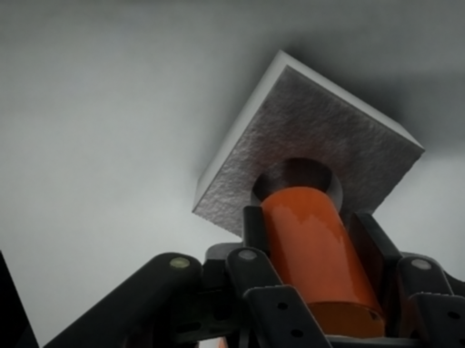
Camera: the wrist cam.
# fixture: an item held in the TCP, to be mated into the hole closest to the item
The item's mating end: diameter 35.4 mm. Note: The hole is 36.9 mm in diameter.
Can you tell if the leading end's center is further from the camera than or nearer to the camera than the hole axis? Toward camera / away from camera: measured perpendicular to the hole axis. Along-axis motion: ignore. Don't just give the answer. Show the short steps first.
Leading end at [294, 213], hole at [296, 199]
Gap along the axis ≈ 6.7 mm
Pushed straight in, it lands at [293, 205]
Its miss has a component of 4.9 px further from the camera
Scale that way ≈ 2.18 px/mm
Offset = 4.9 / 2.18 = 2.2 mm
Answer: Further
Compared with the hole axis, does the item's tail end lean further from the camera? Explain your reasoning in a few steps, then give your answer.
Leading end at [294, 213]
30 mm back along its center line: [307, 277]
If it were straight, that would be at [304, 259]
The difference has a component of 21.4 px further from the camera
At about 2.43 px/mm, that's 21.4 / 2.43 = 8.8 mm
Its tail end leans asin(8.8 / 30) = 17° that way, so its leading end points nearer to the camera
Answer: Yes
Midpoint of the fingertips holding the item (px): [303, 231]
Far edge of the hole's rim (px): [305, 237]
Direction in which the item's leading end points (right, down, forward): [-0.05, -0.66, 0.75]
